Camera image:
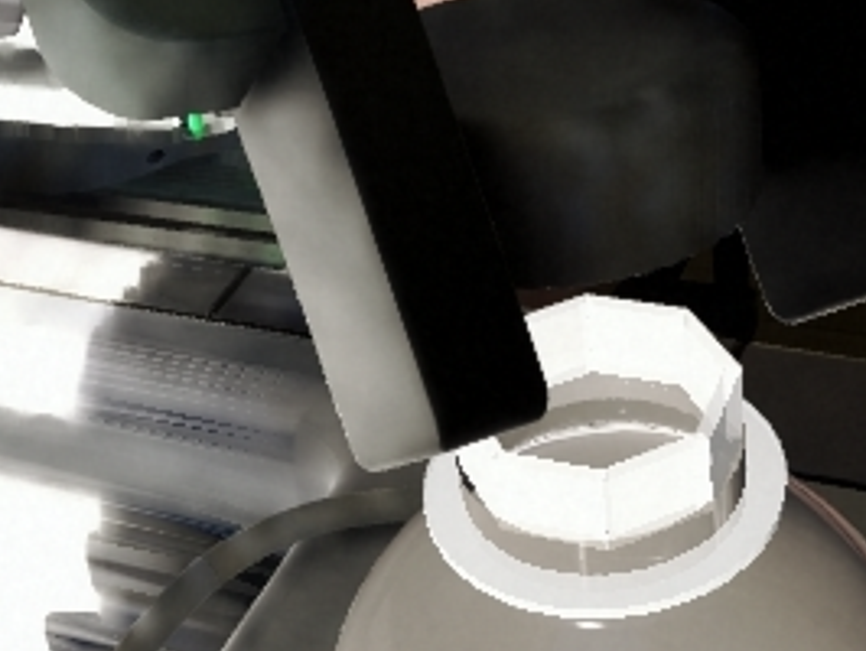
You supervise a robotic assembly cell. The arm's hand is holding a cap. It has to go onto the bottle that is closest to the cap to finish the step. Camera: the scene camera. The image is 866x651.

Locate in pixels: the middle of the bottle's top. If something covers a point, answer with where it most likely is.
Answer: (593, 381)
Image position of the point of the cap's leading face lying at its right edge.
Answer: (761, 174)
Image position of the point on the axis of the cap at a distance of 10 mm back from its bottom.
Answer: (544, 63)
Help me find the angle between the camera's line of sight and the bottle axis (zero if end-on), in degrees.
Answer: 51
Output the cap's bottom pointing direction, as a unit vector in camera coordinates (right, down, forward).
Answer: [0.10, 0.85, 0.52]
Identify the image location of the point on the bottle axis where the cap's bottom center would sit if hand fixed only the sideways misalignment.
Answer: (569, 149)
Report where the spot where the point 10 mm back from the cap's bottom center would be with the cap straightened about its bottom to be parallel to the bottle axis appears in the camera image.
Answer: (541, 71)
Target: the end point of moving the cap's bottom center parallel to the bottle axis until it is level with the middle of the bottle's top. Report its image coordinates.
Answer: (580, 427)
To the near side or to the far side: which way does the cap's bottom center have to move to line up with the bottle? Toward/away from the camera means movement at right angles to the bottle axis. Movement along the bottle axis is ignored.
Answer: far side
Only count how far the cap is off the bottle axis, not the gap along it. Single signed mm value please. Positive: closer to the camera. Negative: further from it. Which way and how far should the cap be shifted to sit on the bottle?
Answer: -5.8
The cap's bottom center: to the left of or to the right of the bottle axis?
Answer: left
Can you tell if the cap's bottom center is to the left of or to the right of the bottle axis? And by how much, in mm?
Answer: 1.4 mm left
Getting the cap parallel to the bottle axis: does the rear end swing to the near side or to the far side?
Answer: near side
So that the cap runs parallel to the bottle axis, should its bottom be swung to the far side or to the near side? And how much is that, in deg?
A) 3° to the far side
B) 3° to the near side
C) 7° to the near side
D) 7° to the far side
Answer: D
